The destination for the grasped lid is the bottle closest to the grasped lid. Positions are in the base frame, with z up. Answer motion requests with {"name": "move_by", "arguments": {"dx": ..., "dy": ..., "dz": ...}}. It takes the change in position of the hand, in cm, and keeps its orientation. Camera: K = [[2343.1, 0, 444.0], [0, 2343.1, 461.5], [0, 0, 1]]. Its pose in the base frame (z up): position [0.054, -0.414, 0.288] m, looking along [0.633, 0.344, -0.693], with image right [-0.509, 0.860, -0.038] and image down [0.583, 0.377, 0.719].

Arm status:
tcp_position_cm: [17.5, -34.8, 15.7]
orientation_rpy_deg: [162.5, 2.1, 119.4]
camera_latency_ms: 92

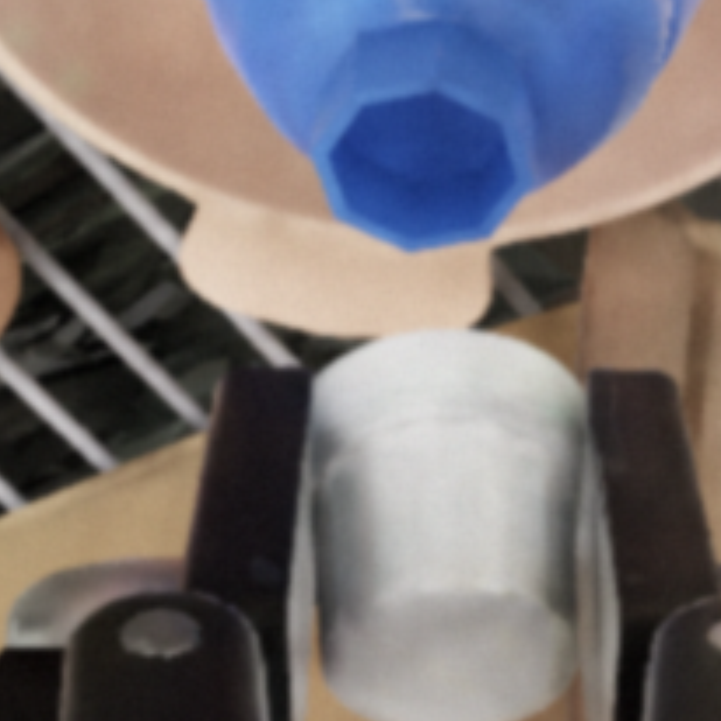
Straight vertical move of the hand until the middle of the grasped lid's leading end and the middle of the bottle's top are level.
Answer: {"name": "move_by", "arguments": {"dx": 0.0, "dy": 0.0, "dz": -2.8}}
